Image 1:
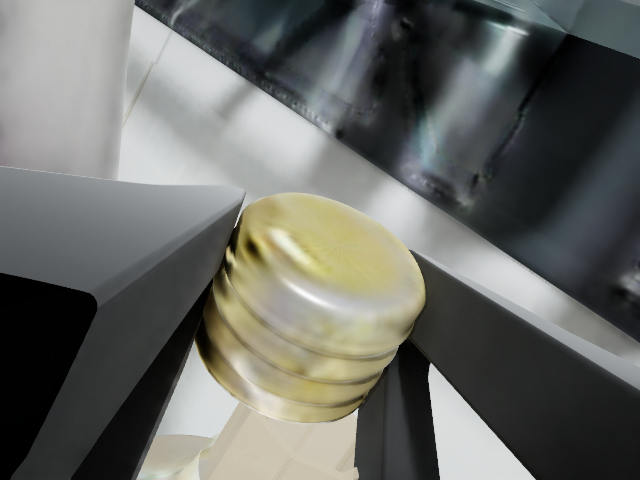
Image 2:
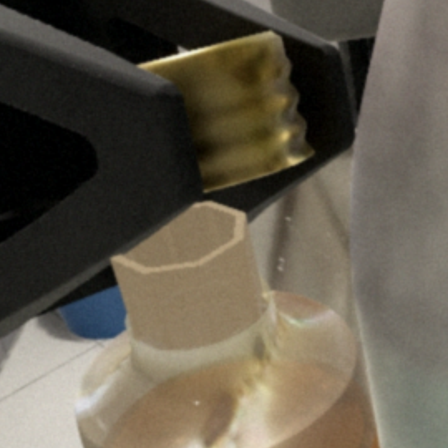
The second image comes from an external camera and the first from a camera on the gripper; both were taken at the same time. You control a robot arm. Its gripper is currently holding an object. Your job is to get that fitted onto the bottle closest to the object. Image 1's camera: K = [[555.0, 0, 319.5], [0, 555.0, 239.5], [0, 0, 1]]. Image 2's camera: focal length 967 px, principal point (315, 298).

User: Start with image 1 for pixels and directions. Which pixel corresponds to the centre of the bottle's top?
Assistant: (314, 421)

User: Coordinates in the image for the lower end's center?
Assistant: (286, 344)

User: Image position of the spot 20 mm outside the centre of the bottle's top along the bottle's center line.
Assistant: (390, 305)

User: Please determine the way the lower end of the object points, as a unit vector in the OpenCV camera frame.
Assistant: [-0.38, 0.78, 0.50]

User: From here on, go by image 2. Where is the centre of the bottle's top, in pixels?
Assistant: (179, 235)

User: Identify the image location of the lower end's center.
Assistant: (227, 174)

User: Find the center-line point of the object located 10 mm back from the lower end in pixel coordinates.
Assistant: (208, 106)

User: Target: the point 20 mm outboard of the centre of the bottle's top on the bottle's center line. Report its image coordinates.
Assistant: (145, 108)

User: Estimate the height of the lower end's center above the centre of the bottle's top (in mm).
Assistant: 6.9 mm

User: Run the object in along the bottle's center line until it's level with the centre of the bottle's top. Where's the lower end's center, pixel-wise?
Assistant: (236, 215)

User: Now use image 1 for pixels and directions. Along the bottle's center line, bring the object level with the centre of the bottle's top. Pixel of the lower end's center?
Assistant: (262, 382)

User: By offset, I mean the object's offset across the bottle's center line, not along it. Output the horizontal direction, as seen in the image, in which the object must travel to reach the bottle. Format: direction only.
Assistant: right

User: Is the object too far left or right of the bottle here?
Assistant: left

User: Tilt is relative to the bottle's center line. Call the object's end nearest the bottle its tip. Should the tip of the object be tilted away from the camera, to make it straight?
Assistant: No

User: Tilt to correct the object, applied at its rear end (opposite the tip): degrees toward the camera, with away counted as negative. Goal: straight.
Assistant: -17°

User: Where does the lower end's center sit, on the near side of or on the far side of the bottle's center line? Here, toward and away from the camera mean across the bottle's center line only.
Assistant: Far side

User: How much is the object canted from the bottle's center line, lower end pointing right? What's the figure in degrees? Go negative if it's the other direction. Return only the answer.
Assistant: 3

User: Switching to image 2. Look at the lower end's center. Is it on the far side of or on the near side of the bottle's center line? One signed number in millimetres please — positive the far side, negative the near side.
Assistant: 1.8
